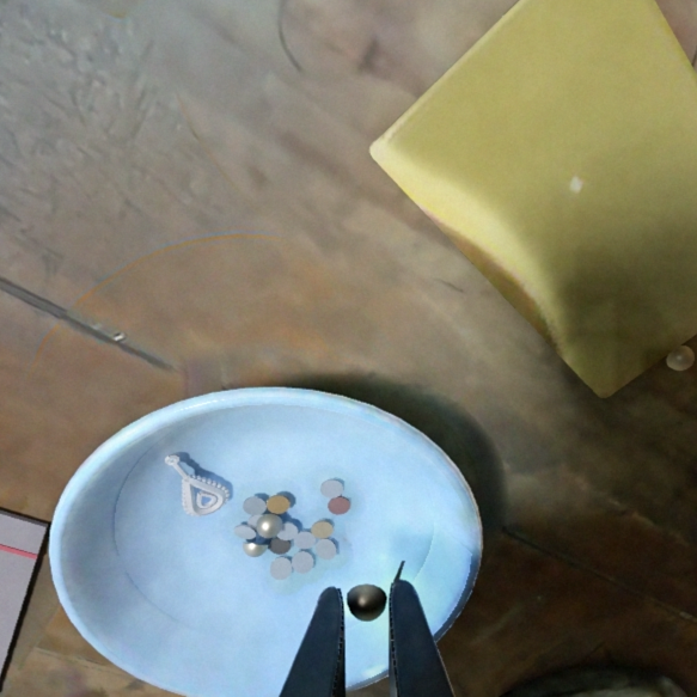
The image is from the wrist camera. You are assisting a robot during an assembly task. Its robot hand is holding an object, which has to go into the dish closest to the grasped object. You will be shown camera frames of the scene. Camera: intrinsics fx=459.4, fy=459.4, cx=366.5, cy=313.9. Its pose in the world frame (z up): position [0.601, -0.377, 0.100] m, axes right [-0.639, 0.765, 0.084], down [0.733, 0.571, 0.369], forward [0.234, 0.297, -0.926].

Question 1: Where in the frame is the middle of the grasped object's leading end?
(366, 597)

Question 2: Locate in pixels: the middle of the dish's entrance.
(275, 576)

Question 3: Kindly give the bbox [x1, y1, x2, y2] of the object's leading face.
[345, 583, 387, 611]

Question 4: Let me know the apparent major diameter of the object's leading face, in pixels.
42 px

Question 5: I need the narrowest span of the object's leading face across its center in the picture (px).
28 px

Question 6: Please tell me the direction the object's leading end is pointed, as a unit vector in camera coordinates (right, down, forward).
[0.01, -0.40, 0.92]

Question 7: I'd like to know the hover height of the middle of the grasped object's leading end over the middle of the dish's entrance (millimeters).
9 mm

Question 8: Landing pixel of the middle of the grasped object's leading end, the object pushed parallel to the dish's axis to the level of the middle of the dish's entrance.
(363, 556)

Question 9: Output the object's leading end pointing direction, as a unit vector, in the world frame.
[-0.08, 0.05, -1.00]

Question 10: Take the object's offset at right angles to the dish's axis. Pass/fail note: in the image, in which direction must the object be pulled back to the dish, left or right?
Left

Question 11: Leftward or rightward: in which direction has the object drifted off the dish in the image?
Rightward

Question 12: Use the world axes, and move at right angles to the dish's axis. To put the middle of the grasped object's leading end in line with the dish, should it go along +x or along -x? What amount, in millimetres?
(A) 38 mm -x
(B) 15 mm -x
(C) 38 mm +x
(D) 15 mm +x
D

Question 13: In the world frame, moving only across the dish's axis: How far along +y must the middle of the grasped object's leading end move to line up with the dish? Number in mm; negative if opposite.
-12

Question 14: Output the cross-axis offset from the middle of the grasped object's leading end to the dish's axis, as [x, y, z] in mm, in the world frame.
[15.0, -12.0, 0.0]

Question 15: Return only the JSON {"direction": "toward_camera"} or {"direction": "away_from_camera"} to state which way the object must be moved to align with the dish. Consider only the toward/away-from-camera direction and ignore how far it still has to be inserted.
{"direction": "away_from_camera"}

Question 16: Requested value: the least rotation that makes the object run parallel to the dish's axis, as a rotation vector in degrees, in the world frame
[-3, -5, 0]
